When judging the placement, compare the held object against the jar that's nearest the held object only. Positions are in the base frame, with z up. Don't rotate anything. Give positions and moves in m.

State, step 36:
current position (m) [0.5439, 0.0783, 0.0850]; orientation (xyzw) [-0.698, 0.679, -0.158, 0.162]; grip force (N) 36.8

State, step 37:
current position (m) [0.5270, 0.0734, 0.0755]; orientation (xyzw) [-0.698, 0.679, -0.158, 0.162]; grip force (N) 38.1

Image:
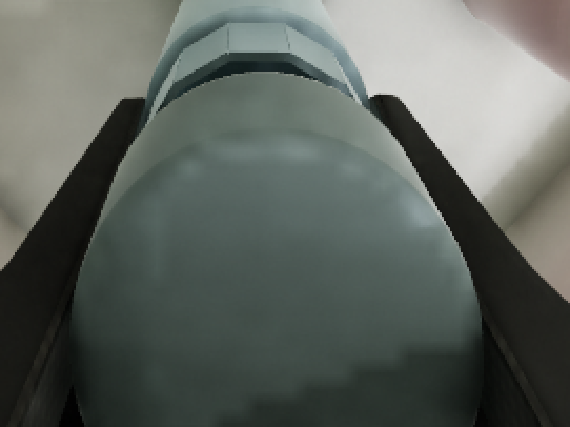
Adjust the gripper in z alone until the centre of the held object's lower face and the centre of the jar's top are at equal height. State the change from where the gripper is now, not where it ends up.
[0.0000, 0.0000, -0.0077]
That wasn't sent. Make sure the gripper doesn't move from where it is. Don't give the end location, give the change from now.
[0.0000, 0.0000, 0.0000]
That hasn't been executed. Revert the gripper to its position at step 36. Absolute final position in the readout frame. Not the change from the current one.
[0.5439, 0.0783, 0.0850]
